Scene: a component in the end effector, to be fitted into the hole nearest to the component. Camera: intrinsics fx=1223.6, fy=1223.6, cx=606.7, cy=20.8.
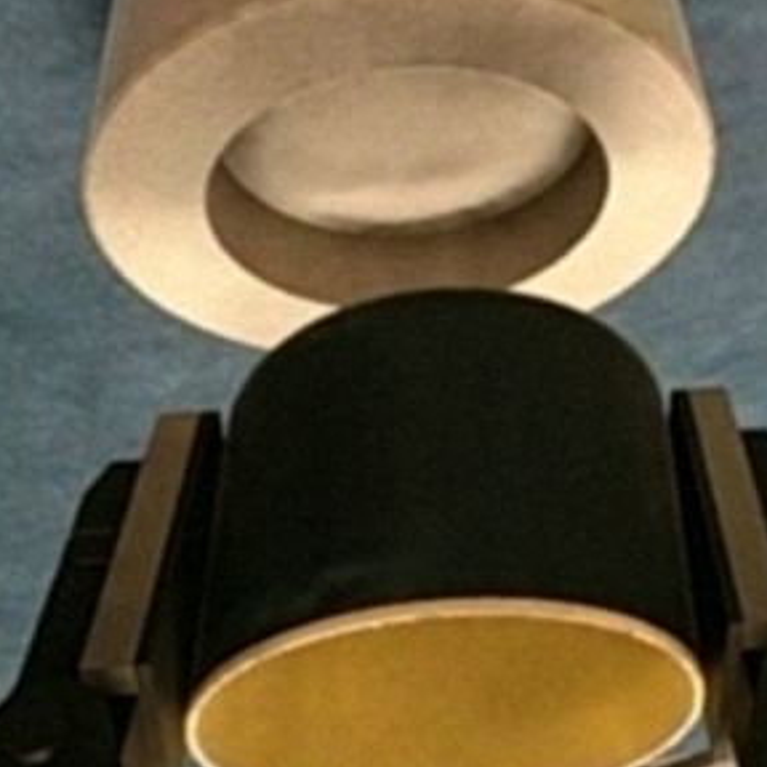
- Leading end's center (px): x=451, y=397
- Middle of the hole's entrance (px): x=413, y=202
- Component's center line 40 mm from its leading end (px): x=451, y=713
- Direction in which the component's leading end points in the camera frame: [-0.10, -0.65, 0.75]
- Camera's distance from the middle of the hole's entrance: 18.8 cm
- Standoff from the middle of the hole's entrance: 29.9 mm
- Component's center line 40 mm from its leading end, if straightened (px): x=474, y=720
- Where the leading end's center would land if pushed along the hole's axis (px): x=438, y=217
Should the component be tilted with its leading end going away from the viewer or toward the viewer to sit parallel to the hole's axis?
Toward
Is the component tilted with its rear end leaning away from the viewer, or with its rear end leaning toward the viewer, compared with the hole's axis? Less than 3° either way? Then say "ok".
Toward
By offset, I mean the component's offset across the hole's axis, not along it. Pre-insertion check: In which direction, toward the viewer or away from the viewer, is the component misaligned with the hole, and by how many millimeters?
Away from the viewer, 4.5 mm
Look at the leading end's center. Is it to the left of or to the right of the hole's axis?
Right
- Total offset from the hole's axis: 5.7 mm
